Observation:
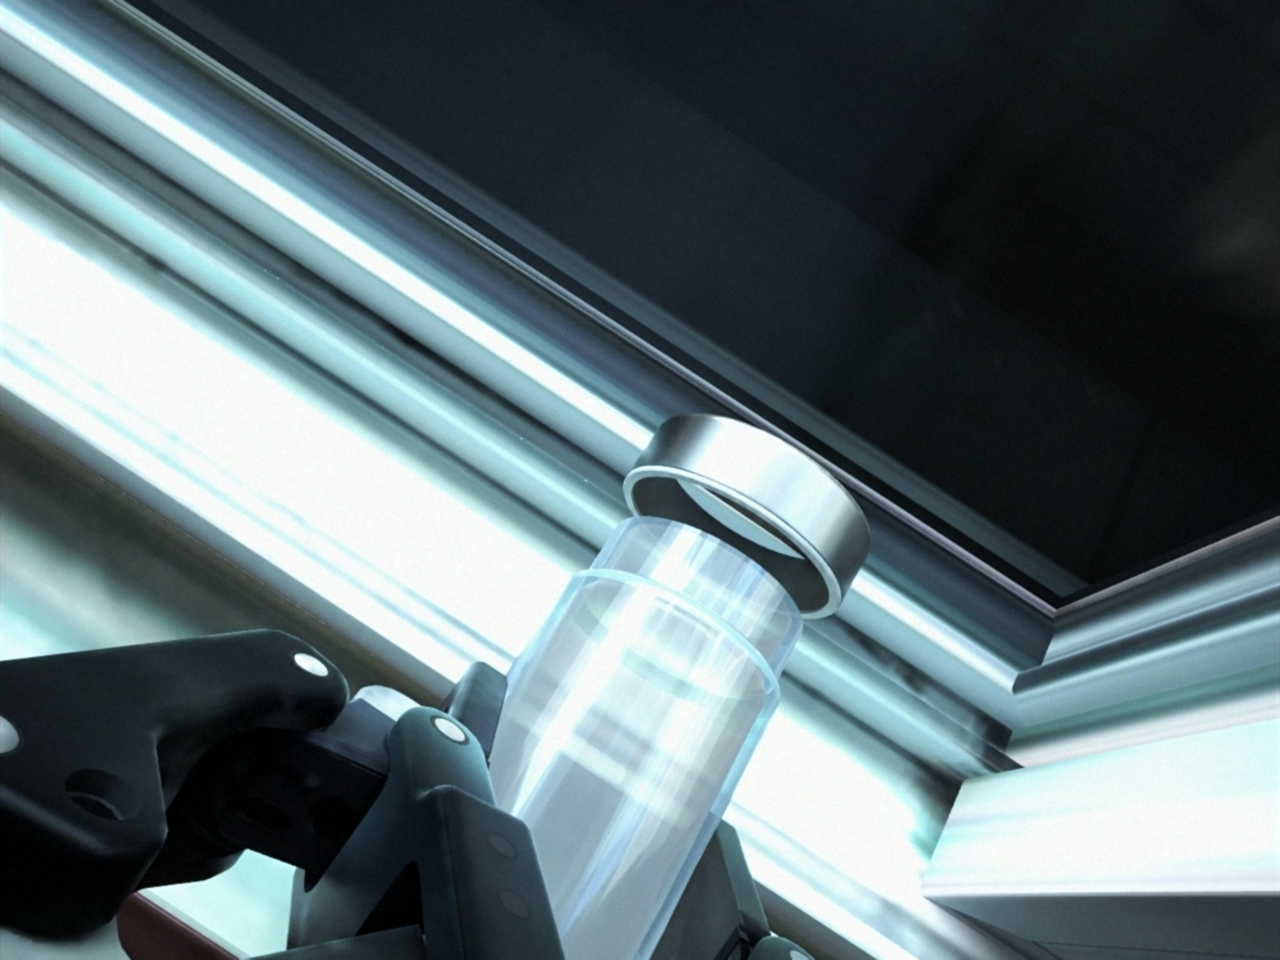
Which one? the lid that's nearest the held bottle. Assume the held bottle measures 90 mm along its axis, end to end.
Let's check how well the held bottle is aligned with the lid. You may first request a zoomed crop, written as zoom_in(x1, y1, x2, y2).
zoom_in(370, 310, 990, 930)
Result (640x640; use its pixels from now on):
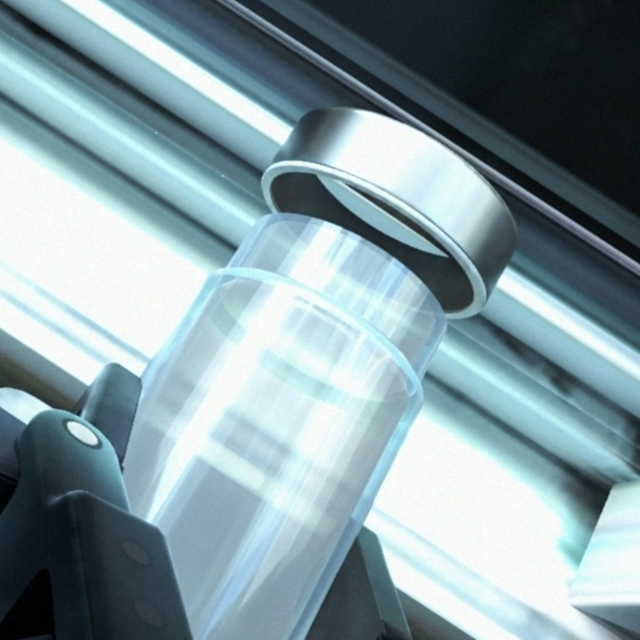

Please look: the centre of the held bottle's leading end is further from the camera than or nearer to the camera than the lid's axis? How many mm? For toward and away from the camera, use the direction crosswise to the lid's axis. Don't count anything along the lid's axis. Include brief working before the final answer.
Leading end at (346, 281), lid at (368, 244)
Gap along the axis ≈ 6.2 mm
Pushed straight in, it lands at (363, 253)
Its miss has a component of 10.2 px further from the camera
Scale that way ≈ 1.99 px/mm
Offset = 10.2 / 1.99 = 5.1 mm
=> further, 5.1 mm

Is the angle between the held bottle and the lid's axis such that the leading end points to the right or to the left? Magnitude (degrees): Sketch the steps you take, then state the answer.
Leading end at (346, 281)
50 mm back along its center line: (200, 538)
If it were straight, that would be at (192, 536)
The difference has a component of 7.9 px to the right
At about 6.39 px/mm, that's 7.9 / 6.39 = 1.2 mm
Its back end leans asin(1.2 / 50) = 1° that way, so its leading end points to the left
=> left, 1°

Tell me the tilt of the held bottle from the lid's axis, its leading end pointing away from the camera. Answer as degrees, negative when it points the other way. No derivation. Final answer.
5

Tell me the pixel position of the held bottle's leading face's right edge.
(442, 337)

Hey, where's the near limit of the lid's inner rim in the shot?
(392, 205)

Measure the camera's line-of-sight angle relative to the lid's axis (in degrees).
69°

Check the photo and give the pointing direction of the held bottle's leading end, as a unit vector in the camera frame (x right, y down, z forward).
[0.48, -0.76, 0.44]

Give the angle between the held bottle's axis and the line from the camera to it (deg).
67°
